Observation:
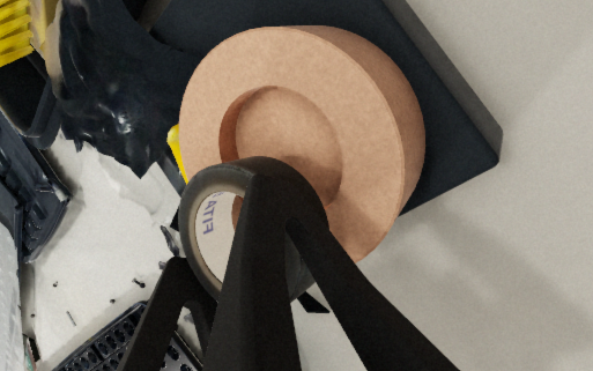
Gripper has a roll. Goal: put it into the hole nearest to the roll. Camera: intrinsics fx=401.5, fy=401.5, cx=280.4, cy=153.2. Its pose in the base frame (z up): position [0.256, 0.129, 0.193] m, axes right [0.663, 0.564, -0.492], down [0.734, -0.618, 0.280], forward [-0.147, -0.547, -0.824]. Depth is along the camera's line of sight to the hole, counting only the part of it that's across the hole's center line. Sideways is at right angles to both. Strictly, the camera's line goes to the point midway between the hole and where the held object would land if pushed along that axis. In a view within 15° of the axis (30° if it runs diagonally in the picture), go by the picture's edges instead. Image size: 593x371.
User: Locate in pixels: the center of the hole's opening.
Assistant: [274, 160]

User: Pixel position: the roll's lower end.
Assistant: [265, 229]

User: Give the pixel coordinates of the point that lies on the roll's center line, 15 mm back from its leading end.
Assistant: [236, 244]

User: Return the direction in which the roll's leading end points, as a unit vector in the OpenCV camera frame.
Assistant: [0.57, -0.17, 0.81]

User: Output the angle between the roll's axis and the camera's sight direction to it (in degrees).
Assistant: 42.3°

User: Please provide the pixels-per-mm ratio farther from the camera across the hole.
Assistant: 2.3

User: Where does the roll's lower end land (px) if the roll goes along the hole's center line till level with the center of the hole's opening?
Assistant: [280, 216]

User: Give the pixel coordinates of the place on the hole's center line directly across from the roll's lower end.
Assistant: [258, 170]

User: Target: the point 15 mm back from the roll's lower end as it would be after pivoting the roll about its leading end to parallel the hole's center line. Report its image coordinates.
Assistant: [240, 250]

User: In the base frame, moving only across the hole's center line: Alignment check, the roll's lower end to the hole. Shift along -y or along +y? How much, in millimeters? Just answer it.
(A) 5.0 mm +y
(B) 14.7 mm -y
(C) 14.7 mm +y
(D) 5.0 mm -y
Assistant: C

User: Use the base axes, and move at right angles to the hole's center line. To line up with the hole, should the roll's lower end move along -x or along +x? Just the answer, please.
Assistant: -x

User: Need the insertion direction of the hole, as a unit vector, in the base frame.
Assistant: [0.00, 0.00, -1.00]

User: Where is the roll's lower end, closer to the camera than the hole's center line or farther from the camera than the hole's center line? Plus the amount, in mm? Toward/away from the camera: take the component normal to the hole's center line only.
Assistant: Farther, 12.3 mm

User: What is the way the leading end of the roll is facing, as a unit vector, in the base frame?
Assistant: [0.13, -0.02, -0.99]

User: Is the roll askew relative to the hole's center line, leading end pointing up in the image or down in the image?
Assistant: Down

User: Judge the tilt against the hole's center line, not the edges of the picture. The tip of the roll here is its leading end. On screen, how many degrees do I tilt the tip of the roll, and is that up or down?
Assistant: 7.7°, up
